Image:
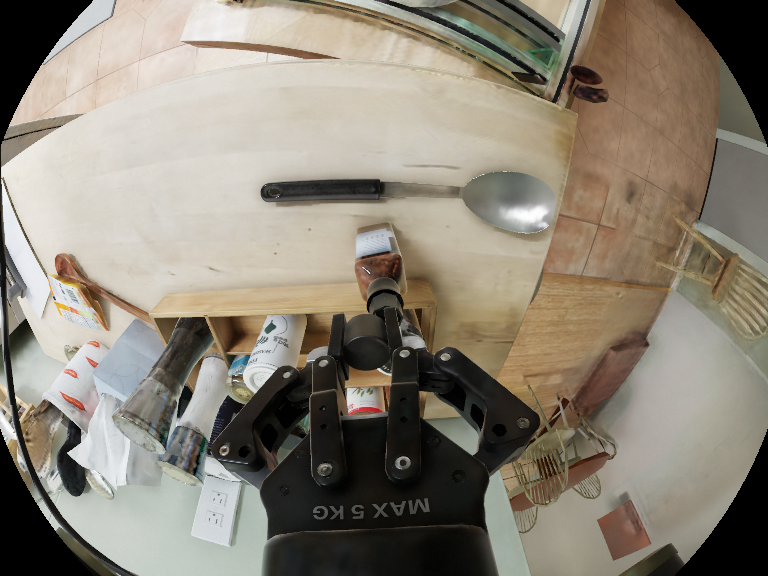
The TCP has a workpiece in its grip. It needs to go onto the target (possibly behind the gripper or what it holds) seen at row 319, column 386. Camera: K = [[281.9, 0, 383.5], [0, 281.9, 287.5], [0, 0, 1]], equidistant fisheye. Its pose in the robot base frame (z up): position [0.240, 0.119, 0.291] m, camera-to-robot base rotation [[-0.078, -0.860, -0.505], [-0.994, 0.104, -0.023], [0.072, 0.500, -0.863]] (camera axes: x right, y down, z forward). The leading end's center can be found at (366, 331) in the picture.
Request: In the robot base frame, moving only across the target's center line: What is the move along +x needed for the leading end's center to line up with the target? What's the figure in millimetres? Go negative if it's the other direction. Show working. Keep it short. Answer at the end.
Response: Move right ≈ 13.4 mm, along [-0.03, -1.00, 0.00]
Move farther from the camera ≈ 2.9 mm, along [-1.00, 0.03, 0.00]
x: 13.4 × -0.03 + 2.9 × -1.0 = -3.3 mm
Answer: -3.3
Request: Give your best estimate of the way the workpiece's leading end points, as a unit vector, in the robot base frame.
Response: [0.01, 0.01, -1.00]
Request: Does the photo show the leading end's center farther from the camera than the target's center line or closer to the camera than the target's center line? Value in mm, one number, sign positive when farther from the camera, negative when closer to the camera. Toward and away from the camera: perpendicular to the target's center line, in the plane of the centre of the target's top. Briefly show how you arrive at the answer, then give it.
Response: Leading end at (366, 331), target at (386, 319)
Gap along the axis ≈ 14.2 mm
Pushed straight on, it lands at (365, 317)
Its miss has a component of 3.6 px closer to the camera
Scale that way ≈ 1.26 px/mm
Offset = 3.6 / 1.26 = 2.9 mm
Answer: -2.9
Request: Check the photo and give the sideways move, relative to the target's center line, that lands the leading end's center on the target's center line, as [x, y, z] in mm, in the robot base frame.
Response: [-3.2, -13.3, 0.0]
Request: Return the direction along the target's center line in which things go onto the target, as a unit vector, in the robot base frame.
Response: [0.00, 0.00, -1.00]
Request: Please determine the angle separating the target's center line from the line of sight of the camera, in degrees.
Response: 37 degrees
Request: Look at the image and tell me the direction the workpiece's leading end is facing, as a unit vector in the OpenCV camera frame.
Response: [-0.08, -0.50, 0.86]
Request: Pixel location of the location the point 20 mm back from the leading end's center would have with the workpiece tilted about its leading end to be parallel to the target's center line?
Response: (366, 354)
